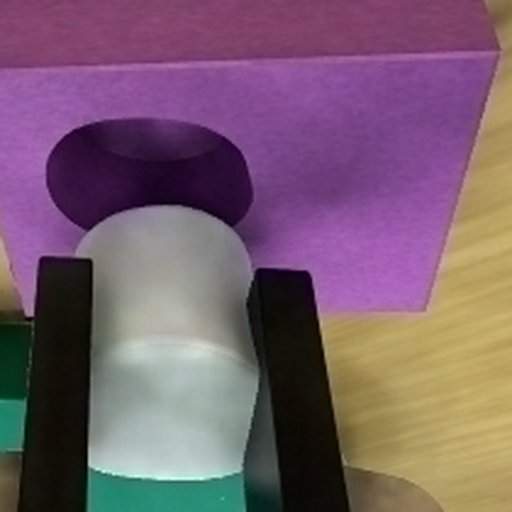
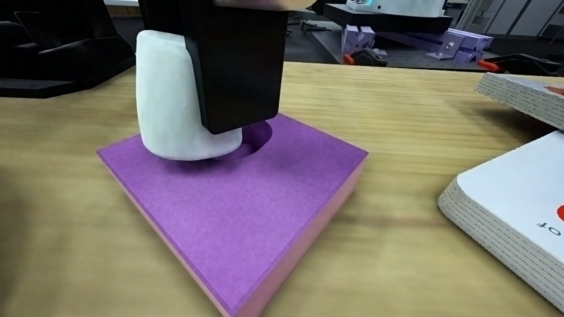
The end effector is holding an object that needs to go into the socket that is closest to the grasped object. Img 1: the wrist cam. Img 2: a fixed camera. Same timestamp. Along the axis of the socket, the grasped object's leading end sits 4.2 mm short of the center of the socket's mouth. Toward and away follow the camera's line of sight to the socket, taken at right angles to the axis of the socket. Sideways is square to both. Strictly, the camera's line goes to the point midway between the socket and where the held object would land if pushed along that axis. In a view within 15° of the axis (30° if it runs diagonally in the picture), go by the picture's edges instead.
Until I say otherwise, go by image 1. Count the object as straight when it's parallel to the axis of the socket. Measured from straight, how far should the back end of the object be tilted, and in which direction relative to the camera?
15°, away from the camera
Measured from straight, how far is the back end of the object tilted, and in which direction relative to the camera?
15°, toward the camera
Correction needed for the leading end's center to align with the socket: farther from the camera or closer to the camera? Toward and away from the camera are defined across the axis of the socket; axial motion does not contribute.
closer
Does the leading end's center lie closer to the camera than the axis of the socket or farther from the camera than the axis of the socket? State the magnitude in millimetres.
farther, 15.6 mm
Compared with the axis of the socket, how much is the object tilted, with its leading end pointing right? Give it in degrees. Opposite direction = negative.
-2
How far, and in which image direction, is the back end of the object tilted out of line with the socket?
2° to the right
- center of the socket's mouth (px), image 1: (147, 187)
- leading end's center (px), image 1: (161, 270)
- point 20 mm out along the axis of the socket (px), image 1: (145, 310)
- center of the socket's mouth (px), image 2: (231, 132)
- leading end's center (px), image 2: (194, 142)
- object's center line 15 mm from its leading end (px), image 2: (196, 96)
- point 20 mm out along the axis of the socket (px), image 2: (224, 80)
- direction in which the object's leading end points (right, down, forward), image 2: [-0.24, 0.84, 0.49]
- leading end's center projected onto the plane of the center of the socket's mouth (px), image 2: (197, 152)
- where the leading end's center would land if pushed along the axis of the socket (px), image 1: (161, 247)
